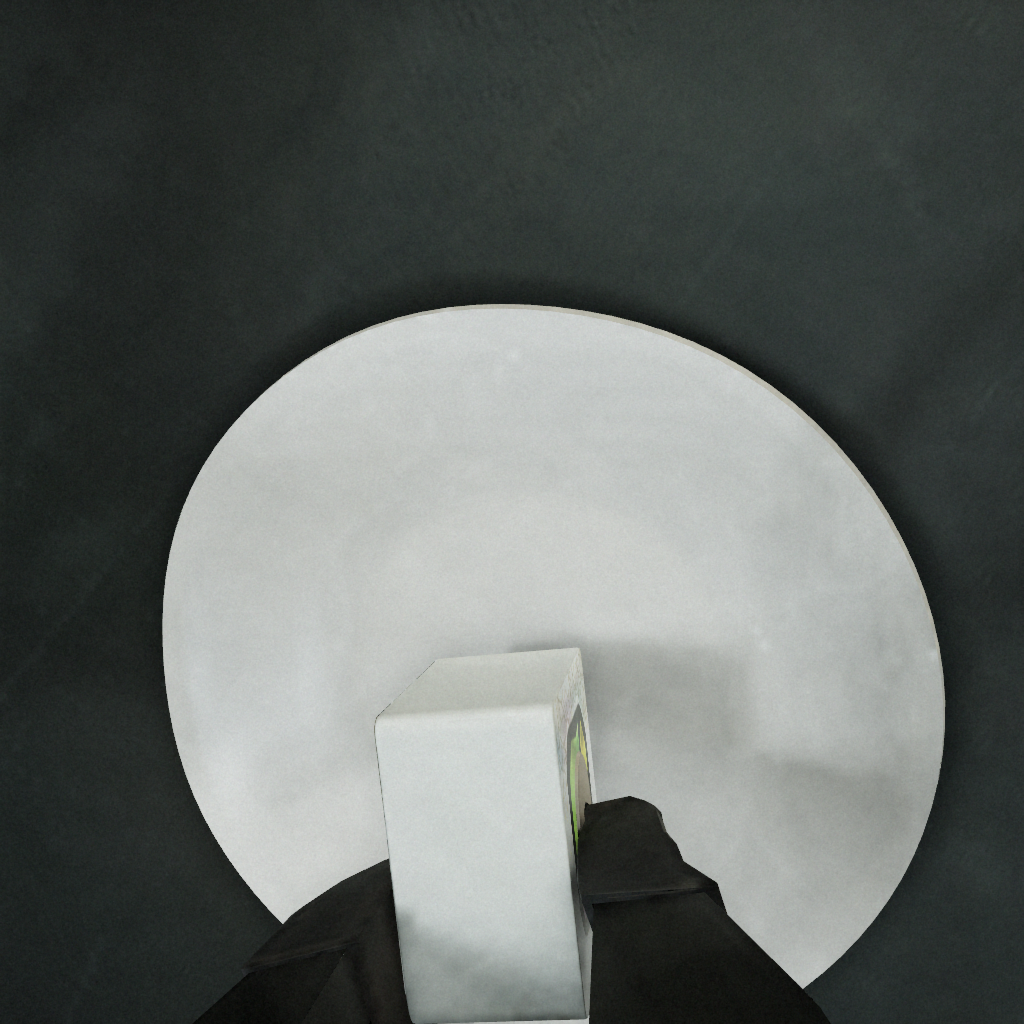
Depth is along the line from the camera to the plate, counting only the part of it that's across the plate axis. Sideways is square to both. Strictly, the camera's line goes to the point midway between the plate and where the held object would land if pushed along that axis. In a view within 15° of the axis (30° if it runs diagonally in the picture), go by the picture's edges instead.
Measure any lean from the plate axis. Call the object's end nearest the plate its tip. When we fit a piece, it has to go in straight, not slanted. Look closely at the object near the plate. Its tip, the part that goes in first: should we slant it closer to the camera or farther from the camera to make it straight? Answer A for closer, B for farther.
A

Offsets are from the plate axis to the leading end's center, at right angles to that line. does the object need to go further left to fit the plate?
yes

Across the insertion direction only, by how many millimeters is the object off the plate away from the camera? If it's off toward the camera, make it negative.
+6 mm

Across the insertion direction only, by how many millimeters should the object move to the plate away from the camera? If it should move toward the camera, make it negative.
-6 mm

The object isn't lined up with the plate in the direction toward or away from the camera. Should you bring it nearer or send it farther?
Nearer

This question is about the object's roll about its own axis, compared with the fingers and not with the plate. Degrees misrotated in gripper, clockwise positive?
+9°

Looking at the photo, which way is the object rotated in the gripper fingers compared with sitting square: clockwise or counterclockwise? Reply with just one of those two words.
clockwise
